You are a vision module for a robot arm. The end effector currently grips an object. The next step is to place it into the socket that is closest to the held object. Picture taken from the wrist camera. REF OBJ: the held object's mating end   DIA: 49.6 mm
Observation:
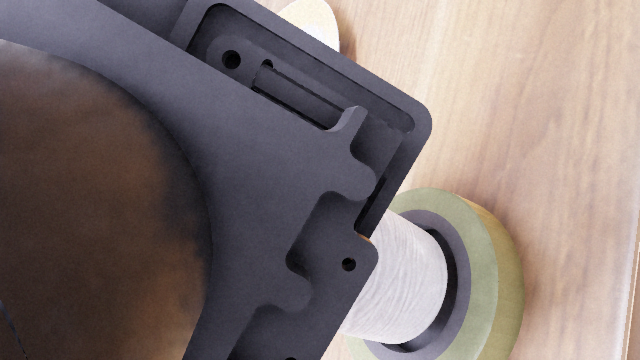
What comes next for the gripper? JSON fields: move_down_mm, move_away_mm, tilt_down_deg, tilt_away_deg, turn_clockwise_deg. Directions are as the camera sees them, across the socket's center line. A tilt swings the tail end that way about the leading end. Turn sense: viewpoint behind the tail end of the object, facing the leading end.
{"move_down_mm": -0.2, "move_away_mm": 2.7, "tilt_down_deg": 5, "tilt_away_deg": 2, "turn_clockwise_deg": 0}
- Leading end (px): (402, 284)
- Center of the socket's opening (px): (404, 284)
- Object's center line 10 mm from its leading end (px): (385, 278)
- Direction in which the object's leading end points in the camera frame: [0.76, 0.39, 0.53]
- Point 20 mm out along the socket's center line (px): (369, 275)
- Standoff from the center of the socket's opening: 4.0 mm
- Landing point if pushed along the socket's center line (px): (408, 286)
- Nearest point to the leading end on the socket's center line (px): (397, 282)
